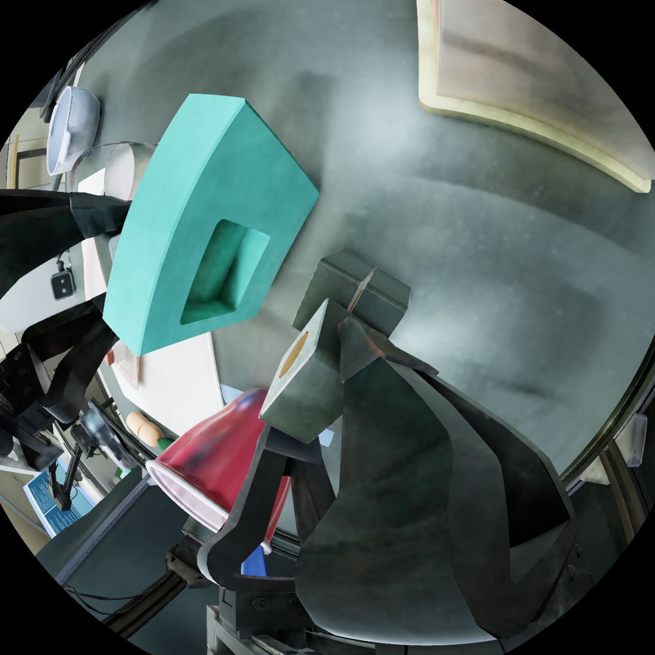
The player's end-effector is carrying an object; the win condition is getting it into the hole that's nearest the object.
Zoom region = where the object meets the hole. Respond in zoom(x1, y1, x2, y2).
zoom(50, 160, 410, 520)
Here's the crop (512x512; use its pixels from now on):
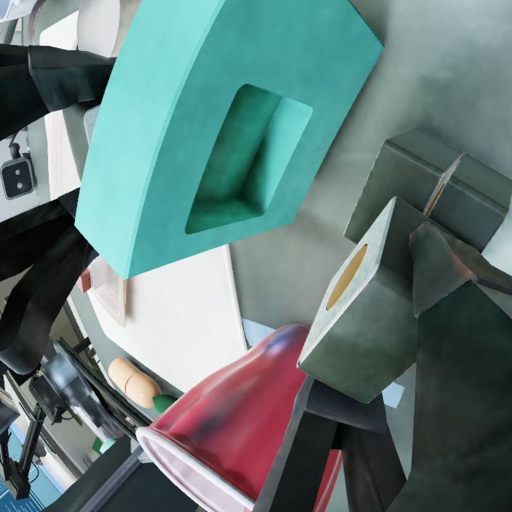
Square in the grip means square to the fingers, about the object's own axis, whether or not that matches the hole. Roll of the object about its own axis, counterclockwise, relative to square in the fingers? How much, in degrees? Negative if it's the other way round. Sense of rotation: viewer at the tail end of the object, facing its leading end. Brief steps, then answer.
Across its leading end, its midline runs from (312, 318) to (384, 219)
Square in the fingers, that would run from (312, 317) to (384, 220)
So it's rolled about 1° clockwise
=> -1
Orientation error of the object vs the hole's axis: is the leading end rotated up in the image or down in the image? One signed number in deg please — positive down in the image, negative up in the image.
-1
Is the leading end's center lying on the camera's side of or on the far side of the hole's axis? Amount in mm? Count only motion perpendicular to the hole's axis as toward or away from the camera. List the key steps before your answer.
Leading end at (344, 274), hole at (254, 162)
Gap along the axis ≈ 37.8 mm
Pushed straight in, it lands at (229, 198)
Its miss has a component of 1.5 px towards the camera
Scale that way ≈ 1.78 px/mm
Offset = 1.5 / 1.78 = 0.8 mm
=> camera's side, 0.8 mm
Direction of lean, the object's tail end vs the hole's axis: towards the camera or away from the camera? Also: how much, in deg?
away, 14°
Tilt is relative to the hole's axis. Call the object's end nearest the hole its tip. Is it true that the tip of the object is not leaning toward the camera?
No
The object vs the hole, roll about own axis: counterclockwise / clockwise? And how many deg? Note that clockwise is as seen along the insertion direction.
counterclockwise, 12°
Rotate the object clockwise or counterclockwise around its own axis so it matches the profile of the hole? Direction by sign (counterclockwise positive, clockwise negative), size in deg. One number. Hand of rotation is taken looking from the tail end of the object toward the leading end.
-12
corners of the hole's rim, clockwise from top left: (241, 81), (315, 107), (264, 215), (181, 236)
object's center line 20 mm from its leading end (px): (410, 316)
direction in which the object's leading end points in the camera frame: [-0.82, -0.55, -0.16]
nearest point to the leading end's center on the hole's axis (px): (369, 234)
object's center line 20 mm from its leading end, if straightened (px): (414, 318)
